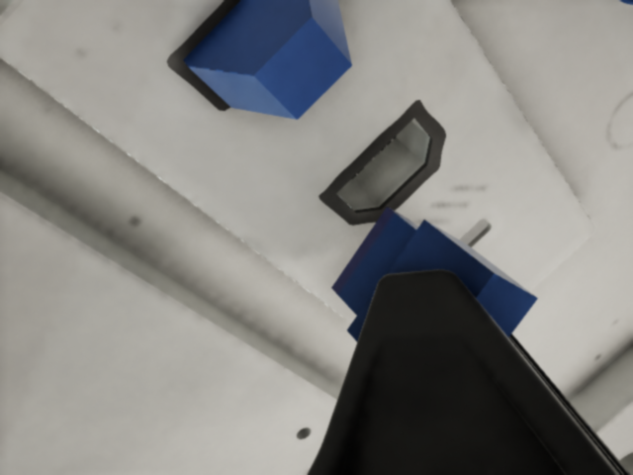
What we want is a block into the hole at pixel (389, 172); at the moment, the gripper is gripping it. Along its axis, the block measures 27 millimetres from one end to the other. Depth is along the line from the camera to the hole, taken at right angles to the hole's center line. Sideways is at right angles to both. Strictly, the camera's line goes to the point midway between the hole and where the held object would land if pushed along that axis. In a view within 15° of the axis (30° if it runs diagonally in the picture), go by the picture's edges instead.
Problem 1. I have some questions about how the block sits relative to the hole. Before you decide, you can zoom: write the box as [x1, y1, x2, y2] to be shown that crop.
[200, 40, 510, 350]
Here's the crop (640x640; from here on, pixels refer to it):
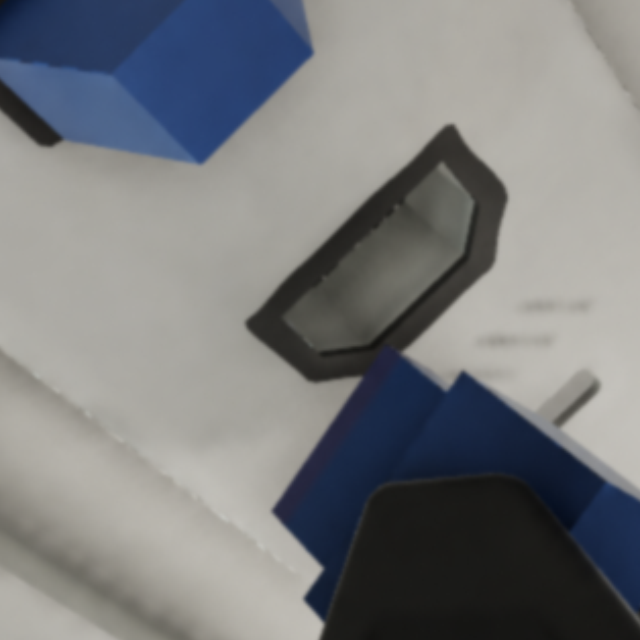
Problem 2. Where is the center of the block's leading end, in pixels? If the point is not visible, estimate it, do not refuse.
(358, 444)
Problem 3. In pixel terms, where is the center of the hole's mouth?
(391, 273)
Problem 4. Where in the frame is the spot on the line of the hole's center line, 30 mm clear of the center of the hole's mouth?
(597, 475)
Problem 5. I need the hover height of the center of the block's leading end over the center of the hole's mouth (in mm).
8.7 mm
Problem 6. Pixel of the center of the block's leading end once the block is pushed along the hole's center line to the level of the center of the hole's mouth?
(313, 388)
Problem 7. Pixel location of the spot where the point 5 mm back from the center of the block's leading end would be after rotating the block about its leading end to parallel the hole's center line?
(387, 479)
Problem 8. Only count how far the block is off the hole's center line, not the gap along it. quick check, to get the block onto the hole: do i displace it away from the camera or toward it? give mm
toward the camera, 3.7 mm
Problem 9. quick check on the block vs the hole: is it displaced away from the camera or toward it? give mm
away from the camera, 3.7 mm
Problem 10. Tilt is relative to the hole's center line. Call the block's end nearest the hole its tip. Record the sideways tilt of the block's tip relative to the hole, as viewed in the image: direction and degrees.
Left, 6°
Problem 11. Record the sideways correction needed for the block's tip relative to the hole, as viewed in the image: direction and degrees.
Right, 6°
